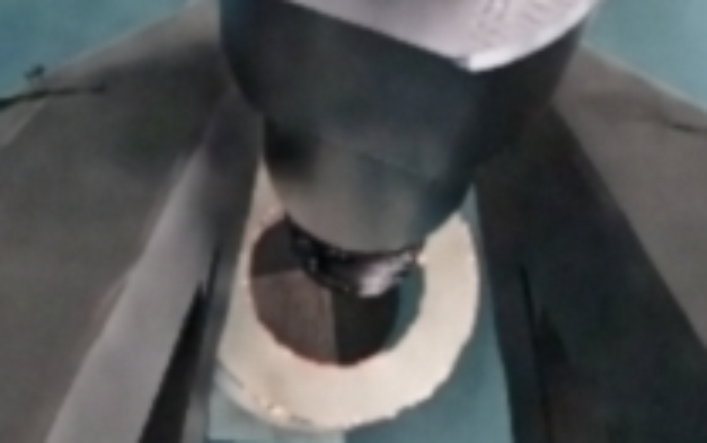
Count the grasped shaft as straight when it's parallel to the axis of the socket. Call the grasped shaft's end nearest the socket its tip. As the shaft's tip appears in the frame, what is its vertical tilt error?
Tip tilted down
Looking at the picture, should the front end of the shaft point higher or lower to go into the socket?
higher
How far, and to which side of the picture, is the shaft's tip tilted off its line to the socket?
7° to the right
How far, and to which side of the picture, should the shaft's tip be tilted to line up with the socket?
7° to the left
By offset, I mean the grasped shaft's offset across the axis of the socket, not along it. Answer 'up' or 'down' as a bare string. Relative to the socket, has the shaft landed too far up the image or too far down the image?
up
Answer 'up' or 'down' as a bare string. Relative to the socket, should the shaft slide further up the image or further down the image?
down
